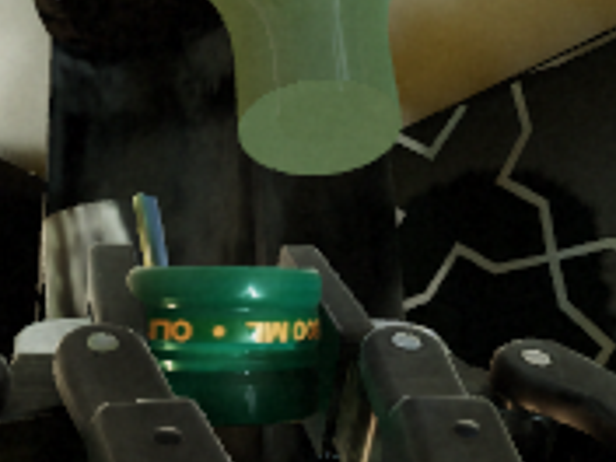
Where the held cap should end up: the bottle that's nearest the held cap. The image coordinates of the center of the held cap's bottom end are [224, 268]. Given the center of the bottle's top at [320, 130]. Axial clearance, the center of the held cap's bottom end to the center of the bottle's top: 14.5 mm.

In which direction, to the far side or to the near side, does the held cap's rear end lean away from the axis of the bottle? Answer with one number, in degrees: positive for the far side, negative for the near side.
26

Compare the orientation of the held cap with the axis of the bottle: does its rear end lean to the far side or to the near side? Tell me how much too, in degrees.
far side, 26°

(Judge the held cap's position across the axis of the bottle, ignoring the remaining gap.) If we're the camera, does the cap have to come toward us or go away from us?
toward us

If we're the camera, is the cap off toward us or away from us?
away from us
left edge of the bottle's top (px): [237, 135]
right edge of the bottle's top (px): [402, 126]
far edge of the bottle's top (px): [319, 175]
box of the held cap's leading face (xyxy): [128, 266, 321, 269]
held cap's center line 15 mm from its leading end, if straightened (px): [225, 355]
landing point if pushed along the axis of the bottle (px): [223, 190]
